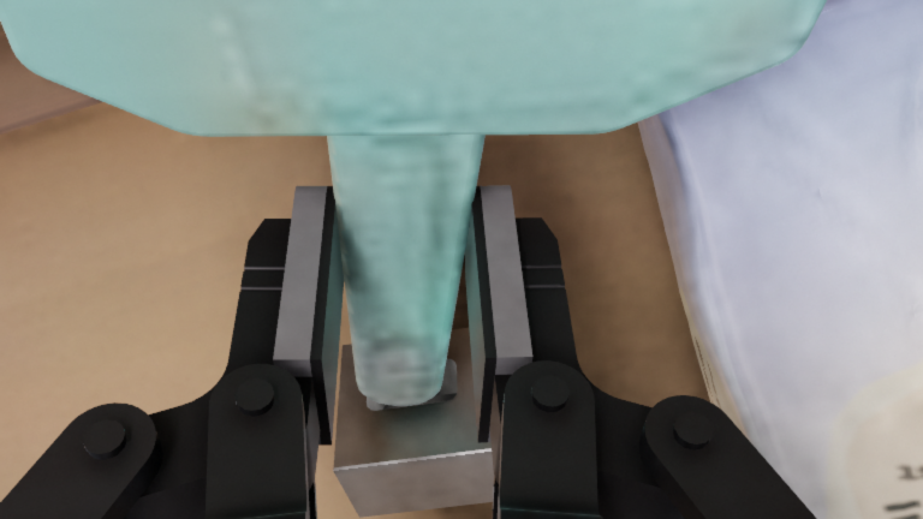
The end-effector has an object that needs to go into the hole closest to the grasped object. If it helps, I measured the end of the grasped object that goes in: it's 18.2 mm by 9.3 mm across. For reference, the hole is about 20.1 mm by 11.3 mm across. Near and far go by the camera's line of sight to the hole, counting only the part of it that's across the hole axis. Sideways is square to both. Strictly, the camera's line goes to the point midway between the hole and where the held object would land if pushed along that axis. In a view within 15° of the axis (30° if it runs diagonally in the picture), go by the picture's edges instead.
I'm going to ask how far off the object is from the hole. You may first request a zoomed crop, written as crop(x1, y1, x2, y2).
crop(250, 209, 560, 519)
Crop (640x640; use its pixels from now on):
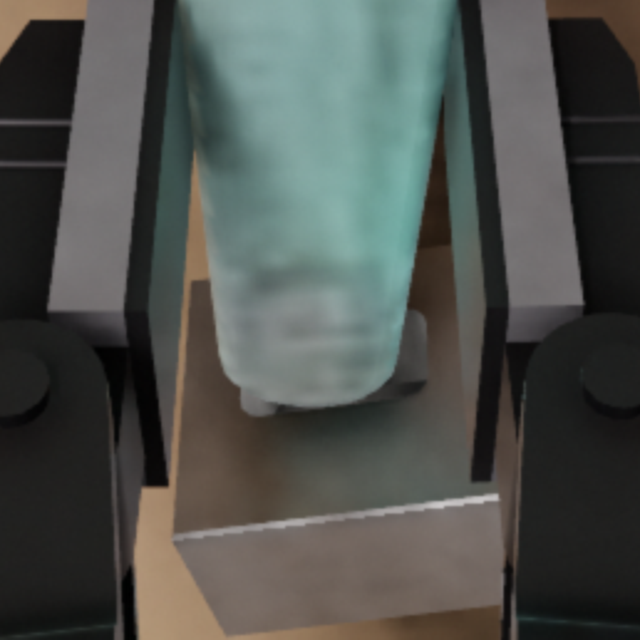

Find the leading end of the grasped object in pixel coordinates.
(310, 374)

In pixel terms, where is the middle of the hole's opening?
(333, 361)

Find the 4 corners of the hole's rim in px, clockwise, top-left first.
(243, 331), (426, 306), (428, 394), (239, 418)

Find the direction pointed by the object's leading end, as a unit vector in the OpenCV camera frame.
[-0.06, 0.62, 0.78]

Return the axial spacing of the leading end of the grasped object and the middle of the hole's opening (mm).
3

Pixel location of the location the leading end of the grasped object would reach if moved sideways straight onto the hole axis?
(326, 343)

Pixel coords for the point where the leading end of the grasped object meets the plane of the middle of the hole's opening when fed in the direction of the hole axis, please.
(317, 392)

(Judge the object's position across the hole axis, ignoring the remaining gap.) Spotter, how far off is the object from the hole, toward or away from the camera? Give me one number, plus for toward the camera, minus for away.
+3 mm

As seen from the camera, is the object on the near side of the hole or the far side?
near

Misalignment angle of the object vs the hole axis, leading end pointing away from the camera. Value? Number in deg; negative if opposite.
+9

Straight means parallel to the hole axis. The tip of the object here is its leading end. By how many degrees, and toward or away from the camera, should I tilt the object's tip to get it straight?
9 degrees, toward the camera.

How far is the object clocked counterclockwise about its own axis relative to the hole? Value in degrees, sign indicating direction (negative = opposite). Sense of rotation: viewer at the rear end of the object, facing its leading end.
0

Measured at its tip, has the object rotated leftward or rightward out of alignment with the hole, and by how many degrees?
Leftward, 12°

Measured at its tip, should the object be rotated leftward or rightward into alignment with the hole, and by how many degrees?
Rightward, 12°

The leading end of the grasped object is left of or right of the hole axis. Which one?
left
